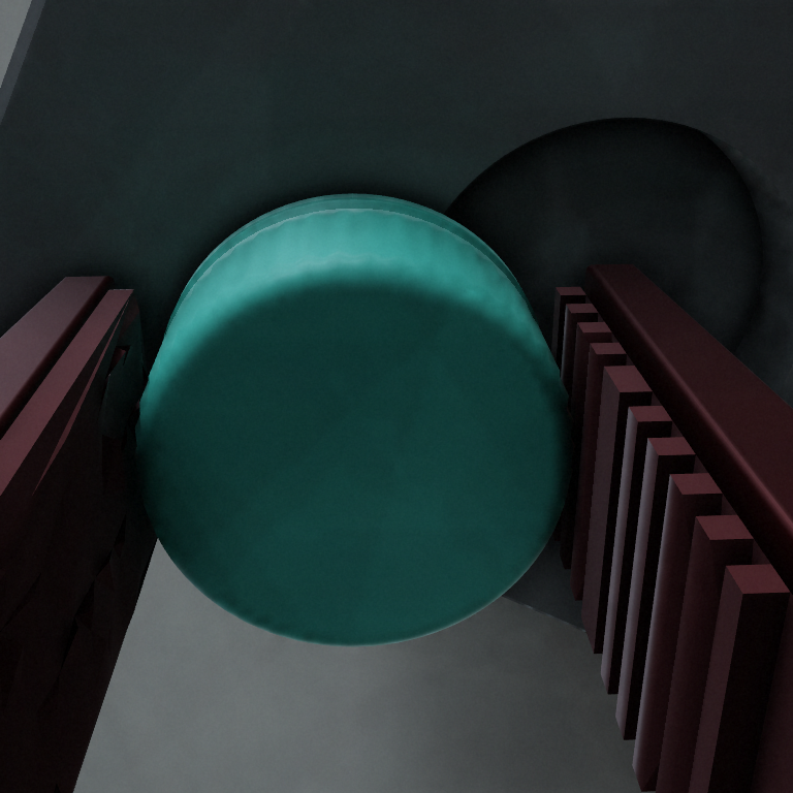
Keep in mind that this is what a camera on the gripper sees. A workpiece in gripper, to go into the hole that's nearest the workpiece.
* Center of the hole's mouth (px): (606,325)
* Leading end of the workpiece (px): (354,381)
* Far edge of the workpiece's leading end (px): (412,532)
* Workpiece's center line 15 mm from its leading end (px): (357,462)
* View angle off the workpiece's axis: 23.5°
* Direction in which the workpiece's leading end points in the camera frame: [-0.05, -0.41, 0.91]
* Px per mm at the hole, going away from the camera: 10.4
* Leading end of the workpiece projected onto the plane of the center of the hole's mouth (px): (354,378)
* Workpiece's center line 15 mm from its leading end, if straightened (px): (355,465)
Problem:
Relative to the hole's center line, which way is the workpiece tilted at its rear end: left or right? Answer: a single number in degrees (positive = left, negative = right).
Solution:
-0.9
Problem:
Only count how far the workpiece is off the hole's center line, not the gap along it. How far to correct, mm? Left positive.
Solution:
-22 mm
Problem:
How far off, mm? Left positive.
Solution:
22 mm
